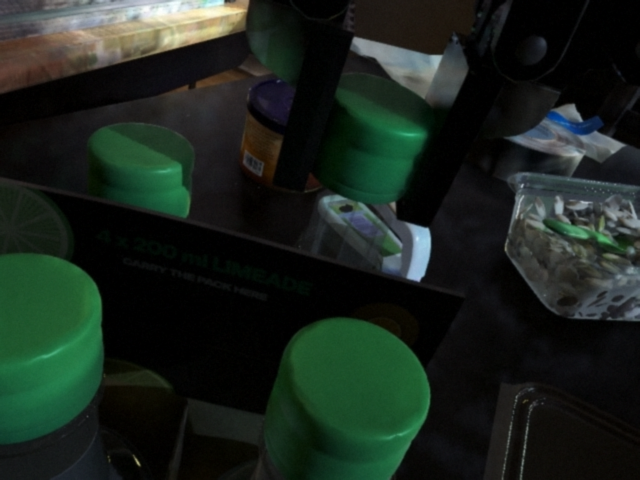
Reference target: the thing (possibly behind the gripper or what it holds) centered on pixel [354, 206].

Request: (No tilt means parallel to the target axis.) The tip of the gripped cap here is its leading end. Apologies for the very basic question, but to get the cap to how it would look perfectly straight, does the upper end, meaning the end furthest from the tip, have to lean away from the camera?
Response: Yes

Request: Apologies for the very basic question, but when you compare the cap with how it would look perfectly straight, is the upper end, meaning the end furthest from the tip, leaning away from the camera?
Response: No

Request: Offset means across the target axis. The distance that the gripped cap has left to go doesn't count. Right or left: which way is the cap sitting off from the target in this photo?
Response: left

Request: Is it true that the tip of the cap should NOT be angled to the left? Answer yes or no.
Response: yes

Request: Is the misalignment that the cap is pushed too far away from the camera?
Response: No

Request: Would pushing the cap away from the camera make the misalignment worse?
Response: No
